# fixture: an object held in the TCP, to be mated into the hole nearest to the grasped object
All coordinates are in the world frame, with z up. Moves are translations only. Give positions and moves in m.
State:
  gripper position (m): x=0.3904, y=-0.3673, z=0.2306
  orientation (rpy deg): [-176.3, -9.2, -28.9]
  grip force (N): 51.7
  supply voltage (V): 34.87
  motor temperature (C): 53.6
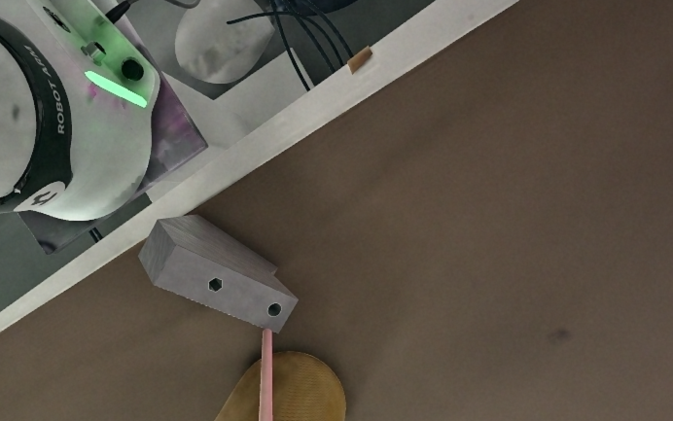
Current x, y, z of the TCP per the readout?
x=0.3904, y=-0.3673, z=0.2306
